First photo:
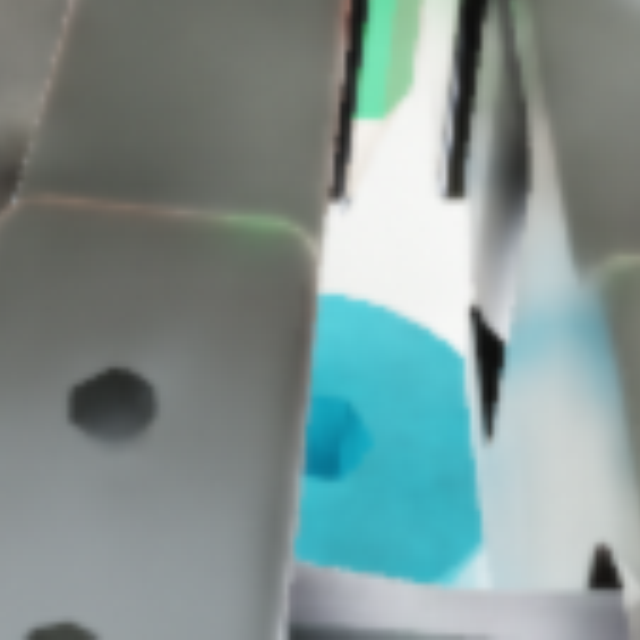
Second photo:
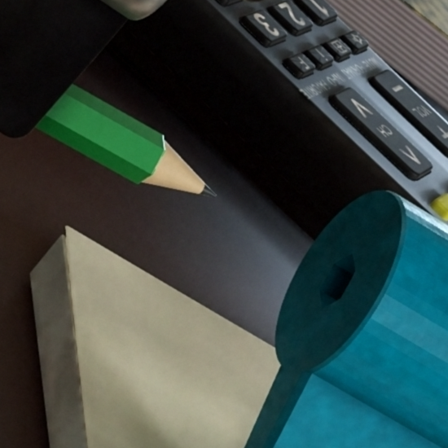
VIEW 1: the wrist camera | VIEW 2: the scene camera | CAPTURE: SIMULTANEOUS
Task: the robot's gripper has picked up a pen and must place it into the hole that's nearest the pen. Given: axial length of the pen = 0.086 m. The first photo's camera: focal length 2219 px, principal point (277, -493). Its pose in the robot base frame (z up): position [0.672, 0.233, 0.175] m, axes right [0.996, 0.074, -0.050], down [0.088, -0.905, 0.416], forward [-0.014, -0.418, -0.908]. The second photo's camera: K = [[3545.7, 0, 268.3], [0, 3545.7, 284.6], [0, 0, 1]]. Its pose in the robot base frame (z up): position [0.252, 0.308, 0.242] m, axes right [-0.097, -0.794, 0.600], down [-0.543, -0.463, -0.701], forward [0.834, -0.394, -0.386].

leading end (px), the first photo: (341, 215)
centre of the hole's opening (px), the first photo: (315, 435)
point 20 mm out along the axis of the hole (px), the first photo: (337, 233)
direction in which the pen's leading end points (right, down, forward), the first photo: [-0.07, 0.91, 0.40]
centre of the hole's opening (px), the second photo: (337, 280)
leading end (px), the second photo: (215, 196)
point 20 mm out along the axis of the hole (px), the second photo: (226, 215)
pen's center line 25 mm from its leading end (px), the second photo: (69, 114)
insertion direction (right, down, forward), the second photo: [0.79, 0.46, 0.39]
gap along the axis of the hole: 23.2 mm
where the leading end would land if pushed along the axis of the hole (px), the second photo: (344, 272)
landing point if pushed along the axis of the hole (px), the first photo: (315, 453)
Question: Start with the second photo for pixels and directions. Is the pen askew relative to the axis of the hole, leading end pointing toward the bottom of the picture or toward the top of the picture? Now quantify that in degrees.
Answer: up, 1°
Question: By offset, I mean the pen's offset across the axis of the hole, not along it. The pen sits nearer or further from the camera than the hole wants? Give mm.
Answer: Nearer, 0.6 mm.
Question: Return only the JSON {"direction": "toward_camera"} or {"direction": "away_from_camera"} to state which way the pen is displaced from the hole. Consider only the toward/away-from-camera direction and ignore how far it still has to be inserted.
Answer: {"direction": "toward_camera"}
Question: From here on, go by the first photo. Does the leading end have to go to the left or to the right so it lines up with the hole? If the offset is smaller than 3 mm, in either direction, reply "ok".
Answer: ok
